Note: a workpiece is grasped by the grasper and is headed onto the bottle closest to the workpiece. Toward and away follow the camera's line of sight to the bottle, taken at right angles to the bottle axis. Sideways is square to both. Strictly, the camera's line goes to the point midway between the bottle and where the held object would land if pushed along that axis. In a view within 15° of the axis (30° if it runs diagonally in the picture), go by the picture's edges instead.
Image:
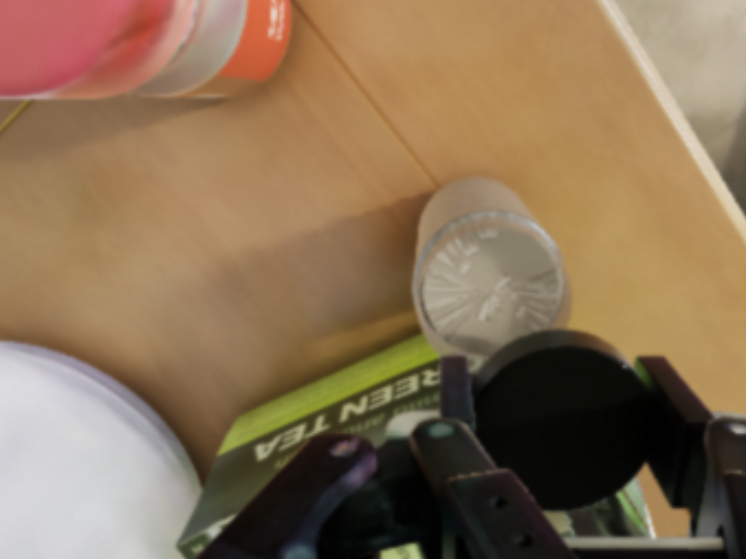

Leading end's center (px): (553,411)
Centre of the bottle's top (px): (490,292)
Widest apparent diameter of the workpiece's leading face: 179 px
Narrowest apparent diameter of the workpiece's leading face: 155 px
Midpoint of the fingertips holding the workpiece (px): (548,389)
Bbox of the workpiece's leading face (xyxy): [464, 328, 642, 486]
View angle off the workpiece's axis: 29 deg
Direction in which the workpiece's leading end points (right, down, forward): [0.01, -0.39, 0.92]
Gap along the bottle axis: 22.1 mm
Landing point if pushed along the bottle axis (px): (539,375)
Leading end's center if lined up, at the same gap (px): (498,318)

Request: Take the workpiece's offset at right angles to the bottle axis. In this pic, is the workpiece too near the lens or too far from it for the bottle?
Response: Too far

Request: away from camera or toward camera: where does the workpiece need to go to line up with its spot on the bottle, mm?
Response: toward camera, 28.6 mm
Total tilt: 0 deg
